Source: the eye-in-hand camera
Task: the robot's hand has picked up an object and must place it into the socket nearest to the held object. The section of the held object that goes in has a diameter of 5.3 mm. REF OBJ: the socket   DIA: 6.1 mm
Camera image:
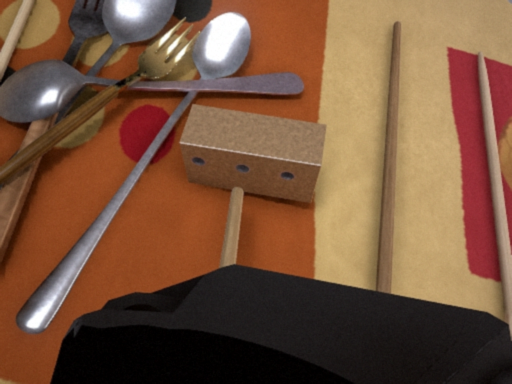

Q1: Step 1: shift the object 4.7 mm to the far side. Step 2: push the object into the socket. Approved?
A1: Not yet. Swing the object's rear end 4° left and 17° to the far side, pivoting on its leading end. Then make that move, and push it straight in.
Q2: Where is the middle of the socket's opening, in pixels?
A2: (242,168)
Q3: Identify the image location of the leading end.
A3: (237,190)
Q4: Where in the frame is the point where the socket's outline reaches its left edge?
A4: (235,166)
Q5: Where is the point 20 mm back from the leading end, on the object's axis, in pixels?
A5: (233,224)
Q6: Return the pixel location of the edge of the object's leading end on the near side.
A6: (238,185)
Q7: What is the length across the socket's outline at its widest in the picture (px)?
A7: 14
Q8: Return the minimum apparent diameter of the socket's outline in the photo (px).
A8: 7
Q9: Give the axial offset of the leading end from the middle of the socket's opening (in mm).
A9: 14.3
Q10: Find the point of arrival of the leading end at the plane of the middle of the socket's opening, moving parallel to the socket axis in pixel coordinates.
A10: (244,163)
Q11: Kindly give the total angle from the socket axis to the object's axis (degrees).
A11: 17
